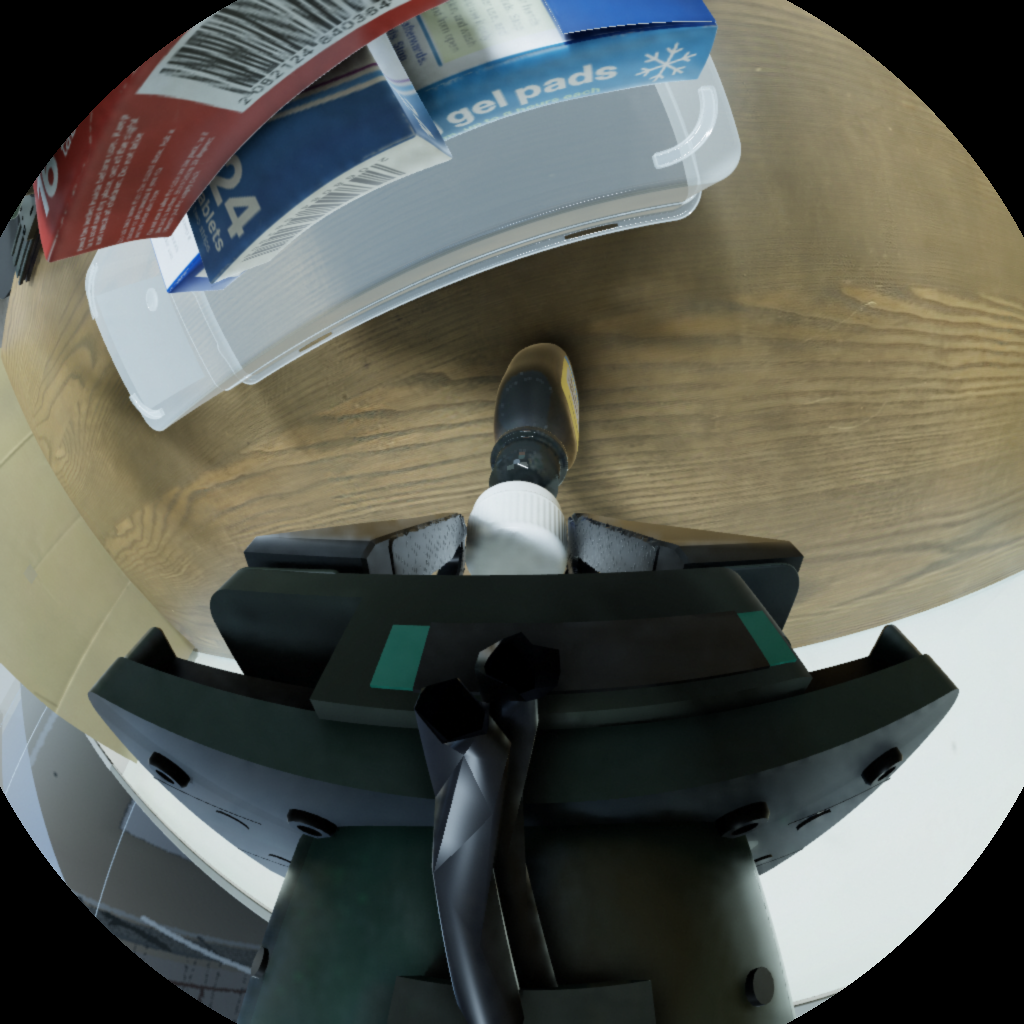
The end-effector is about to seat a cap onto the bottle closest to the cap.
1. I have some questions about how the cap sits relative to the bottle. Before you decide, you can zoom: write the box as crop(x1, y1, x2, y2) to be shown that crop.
crop(440, 410, 640, 610)
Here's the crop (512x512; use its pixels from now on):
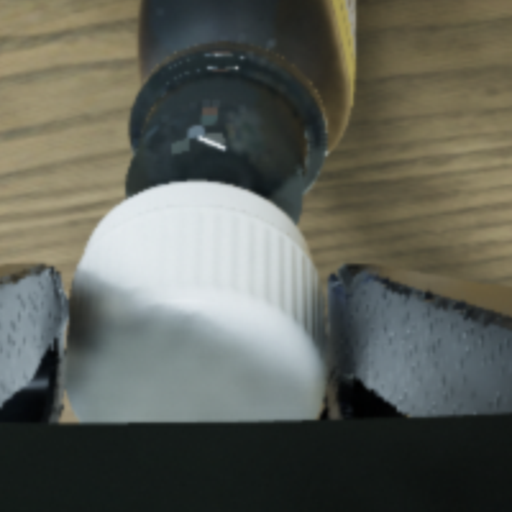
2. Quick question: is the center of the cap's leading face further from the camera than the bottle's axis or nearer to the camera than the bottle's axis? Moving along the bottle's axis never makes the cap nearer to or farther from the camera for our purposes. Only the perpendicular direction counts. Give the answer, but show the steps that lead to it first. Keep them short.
Leading end at (197, 274), bottle at (212, 197)
Gap along the axis ≈ 13.4 mm
Pushed straight on, it lands at (212, 212)
Its miss has a component of 14.5 px further from the camera
Scale that way ≈ 5.98 px/mm
Offset = 14.5 / 5.98 = 2.4 mm
So: further
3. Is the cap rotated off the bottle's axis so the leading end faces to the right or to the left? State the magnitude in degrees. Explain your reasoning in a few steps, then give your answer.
Leading end at (197, 274)
20 mm back along its center line: (194, 388)
If it were straight, that would be at (171, 387)
The difference has a component of 23.2 px to the right
At about 9.01 px/mm, that's 23.2 / 9.01 = 2.6 mm
Its rear end leans asin(2.6 / 20) = 7° that way, so its leading end points to the left
So: left, 7 degrees
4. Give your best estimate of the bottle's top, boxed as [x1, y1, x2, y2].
[124, 120, 303, 267]
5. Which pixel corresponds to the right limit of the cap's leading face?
(309, 291)
